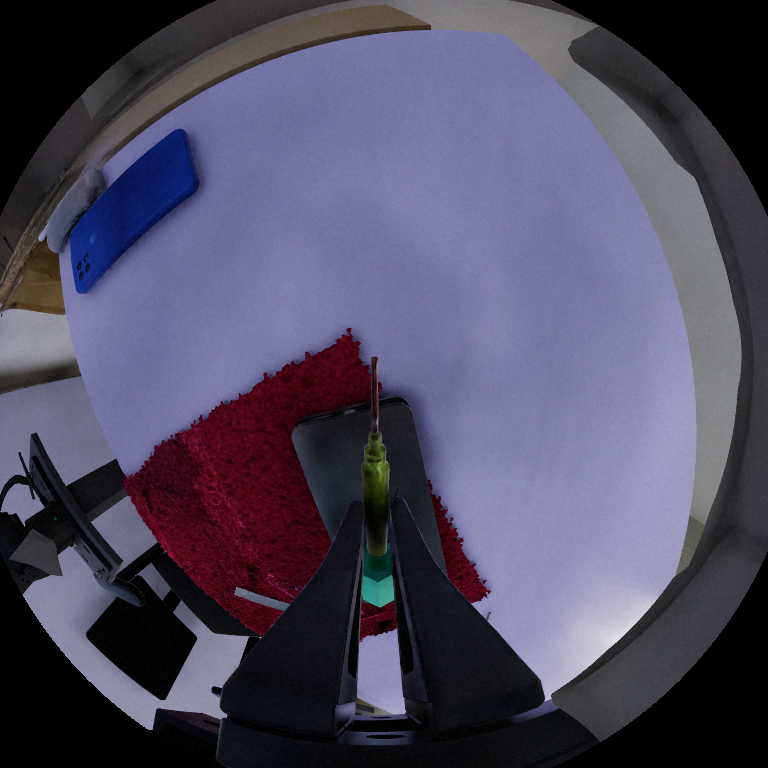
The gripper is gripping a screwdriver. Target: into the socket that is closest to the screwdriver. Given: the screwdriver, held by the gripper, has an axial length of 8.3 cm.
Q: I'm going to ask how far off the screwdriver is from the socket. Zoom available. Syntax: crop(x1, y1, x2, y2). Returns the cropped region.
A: crop(320, 500, 420, 600)
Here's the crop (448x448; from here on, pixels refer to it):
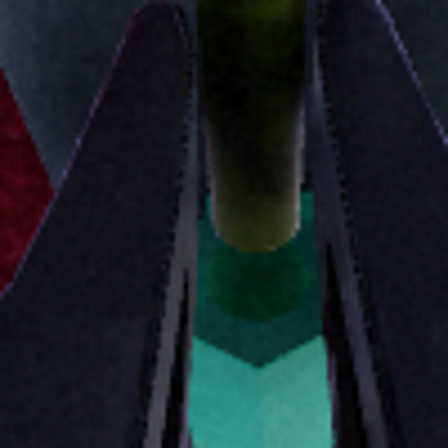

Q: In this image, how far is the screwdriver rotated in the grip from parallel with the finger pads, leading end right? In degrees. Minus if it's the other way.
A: 1

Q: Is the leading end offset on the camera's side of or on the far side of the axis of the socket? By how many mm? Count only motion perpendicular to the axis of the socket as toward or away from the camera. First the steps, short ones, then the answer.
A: Leading end at [256, 220], socket at [256, 277]
Gap along the axis ≈ 11.7 mm
Pushed straight in, it lands at [259, 270]
Its miss has a component of 6.7 px away from the camera
Scale that way ≈ 8.57 px/mm
Offset = 6.7 / 8.57 = 0.8 mm
=> Far side, 0.8 mm

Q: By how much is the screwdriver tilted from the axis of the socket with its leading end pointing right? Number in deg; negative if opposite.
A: -1

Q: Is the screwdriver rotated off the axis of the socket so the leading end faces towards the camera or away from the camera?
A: Towards

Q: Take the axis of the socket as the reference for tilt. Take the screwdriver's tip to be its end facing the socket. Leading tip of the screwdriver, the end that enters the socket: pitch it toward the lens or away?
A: Away

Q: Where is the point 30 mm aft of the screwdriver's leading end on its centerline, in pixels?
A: [251, 13]

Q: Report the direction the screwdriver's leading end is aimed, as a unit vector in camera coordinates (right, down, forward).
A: [0.00, 0.91, 0.41]
